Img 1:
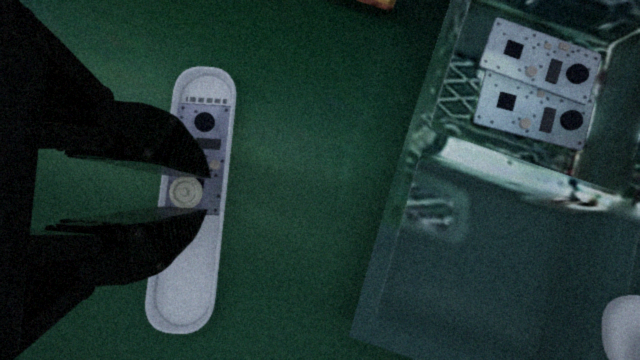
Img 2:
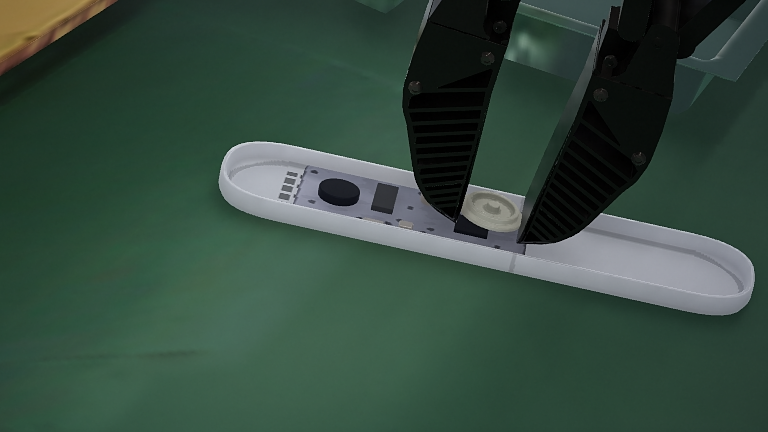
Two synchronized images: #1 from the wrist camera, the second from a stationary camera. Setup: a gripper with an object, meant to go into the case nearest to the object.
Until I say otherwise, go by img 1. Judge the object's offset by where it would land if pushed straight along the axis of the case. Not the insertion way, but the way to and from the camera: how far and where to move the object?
2 mm closer to the camera

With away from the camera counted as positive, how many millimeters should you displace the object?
-2 mm

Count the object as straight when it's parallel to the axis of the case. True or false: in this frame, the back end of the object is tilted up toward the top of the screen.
False

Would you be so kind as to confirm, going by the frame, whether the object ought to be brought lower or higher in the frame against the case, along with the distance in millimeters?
Higher, 1 mm

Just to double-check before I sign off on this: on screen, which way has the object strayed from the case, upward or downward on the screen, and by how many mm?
Downward, 1 mm

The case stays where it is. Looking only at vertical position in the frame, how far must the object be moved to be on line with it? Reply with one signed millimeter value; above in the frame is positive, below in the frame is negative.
+1 mm
